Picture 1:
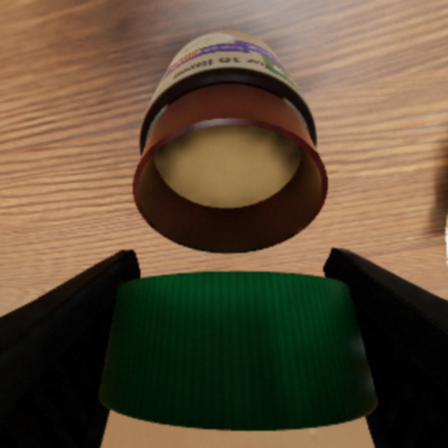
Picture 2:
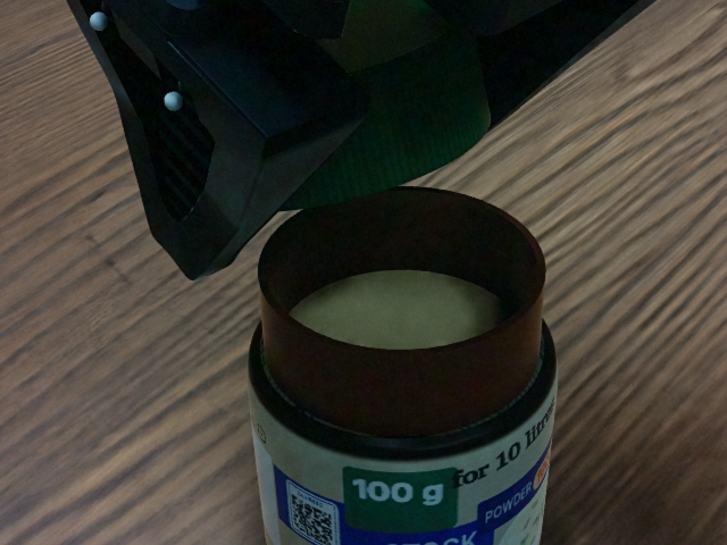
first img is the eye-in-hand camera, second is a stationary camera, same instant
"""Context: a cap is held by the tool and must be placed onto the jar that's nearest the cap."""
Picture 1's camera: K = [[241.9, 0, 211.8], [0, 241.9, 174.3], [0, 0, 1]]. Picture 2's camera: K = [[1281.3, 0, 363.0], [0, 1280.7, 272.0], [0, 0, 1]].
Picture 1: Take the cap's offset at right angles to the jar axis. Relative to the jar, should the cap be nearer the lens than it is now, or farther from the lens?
Nearer

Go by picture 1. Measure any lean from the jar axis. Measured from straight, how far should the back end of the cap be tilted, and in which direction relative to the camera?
15°, toward the camera
